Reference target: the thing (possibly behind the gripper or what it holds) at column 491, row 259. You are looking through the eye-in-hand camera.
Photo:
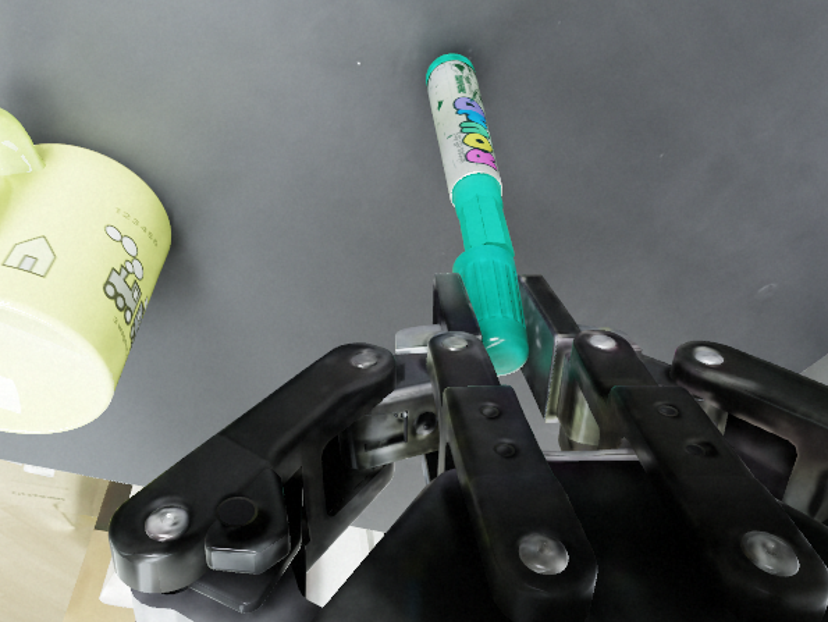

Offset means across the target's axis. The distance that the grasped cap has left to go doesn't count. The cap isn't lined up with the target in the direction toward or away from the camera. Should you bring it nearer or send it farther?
Nearer
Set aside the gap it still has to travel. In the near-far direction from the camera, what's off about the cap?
It's too far from the camera.
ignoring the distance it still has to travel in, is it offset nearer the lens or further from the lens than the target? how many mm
further from the lens, 1.5 mm
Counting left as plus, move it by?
-2.6 mm
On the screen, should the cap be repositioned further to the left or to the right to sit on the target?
It should be repositioned further to the right.
